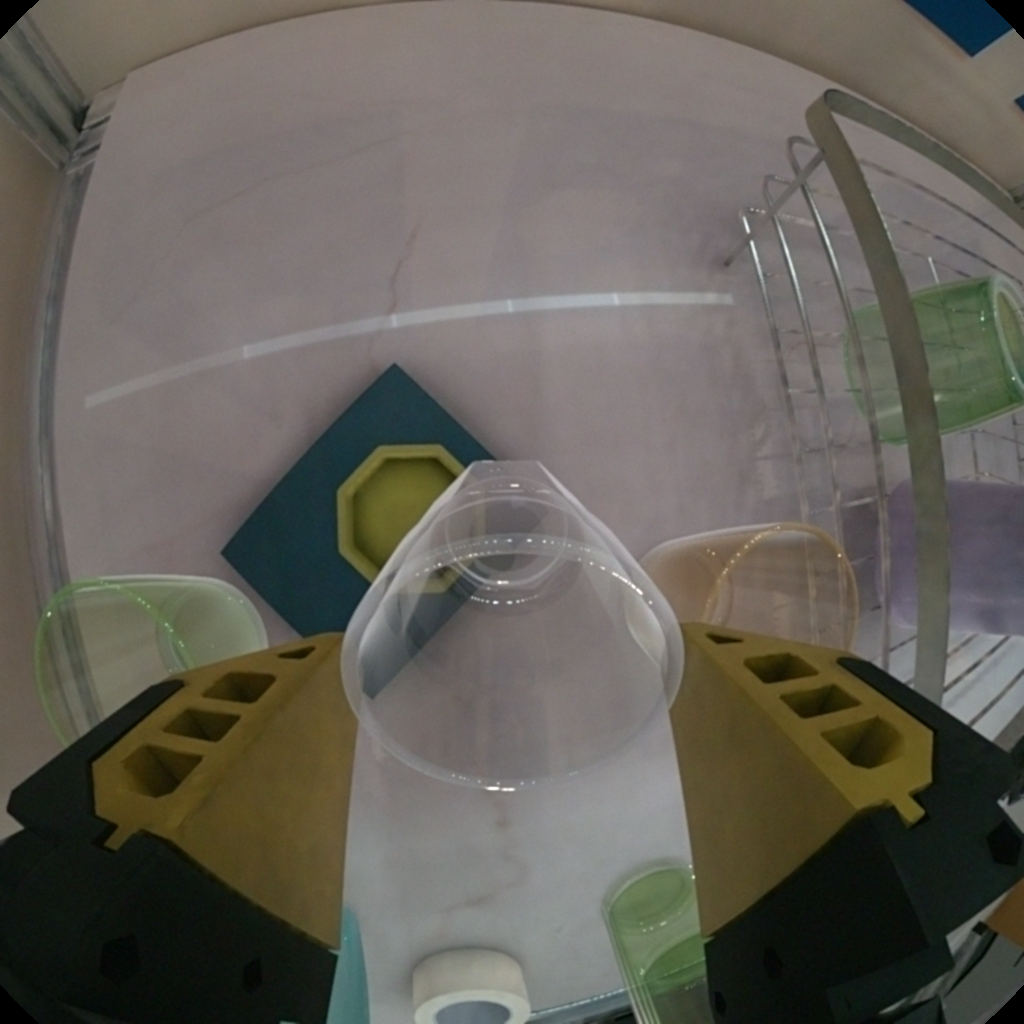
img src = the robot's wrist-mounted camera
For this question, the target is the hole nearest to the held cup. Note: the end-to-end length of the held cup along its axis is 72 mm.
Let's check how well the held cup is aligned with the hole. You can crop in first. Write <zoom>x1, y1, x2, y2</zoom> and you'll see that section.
<zoom>250, 300, 690, 740</zoom>
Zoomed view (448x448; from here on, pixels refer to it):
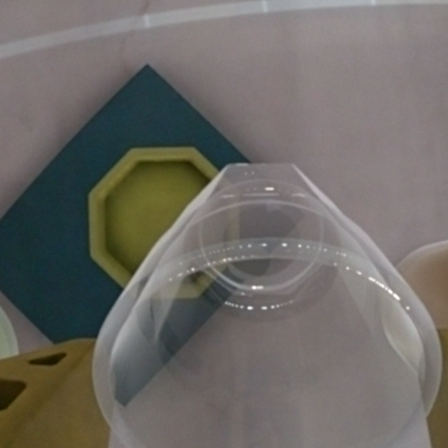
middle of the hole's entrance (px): (163, 223)
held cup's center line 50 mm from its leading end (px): (265, 329)
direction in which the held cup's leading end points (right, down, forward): [-0.03, -0.39, 0.92]
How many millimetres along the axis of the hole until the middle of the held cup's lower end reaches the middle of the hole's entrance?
Unclear from nearly end-on: roughly 15 to 33 mm. A side view would help.
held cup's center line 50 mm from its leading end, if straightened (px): (297, 239)
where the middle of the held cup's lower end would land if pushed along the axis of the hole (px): (249, 230)
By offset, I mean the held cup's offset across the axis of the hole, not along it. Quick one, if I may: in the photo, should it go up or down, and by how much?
Up, 2.5 mm
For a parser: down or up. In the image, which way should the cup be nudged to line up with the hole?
up
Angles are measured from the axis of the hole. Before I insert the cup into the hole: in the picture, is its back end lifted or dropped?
Dropped
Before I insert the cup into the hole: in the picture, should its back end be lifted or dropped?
Lifted
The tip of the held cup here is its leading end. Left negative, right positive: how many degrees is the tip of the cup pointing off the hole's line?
6.7°
